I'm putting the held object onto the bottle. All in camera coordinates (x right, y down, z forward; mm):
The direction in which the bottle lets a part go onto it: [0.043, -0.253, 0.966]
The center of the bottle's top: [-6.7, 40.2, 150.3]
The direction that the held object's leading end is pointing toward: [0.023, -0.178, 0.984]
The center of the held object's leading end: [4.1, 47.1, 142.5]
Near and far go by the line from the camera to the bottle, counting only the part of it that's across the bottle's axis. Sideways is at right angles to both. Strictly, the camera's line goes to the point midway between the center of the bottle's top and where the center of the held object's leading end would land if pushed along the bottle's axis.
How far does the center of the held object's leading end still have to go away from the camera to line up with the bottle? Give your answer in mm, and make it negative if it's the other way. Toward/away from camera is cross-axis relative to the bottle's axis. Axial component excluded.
-4
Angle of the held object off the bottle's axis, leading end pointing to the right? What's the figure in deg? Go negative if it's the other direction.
-1
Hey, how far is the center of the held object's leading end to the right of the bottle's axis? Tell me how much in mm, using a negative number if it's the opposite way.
12
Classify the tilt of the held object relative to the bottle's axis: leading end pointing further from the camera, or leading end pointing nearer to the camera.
further
